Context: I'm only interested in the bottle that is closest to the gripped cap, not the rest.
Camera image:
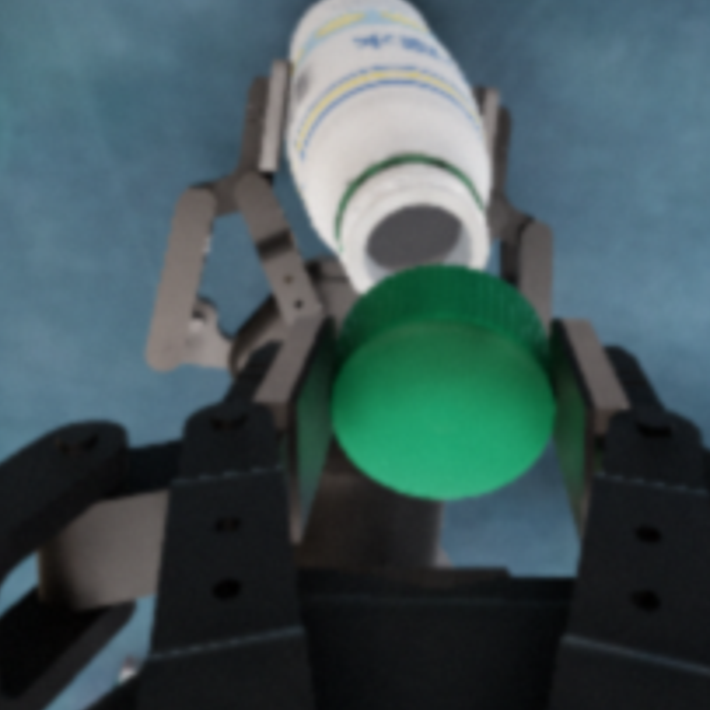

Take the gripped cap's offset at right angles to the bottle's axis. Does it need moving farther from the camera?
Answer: No.

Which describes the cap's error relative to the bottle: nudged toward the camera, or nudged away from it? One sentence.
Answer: It's nudged away from the camera.

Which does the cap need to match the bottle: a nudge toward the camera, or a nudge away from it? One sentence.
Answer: It needs a nudge toward the camera.

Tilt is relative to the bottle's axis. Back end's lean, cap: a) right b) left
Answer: b

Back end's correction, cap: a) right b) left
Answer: a
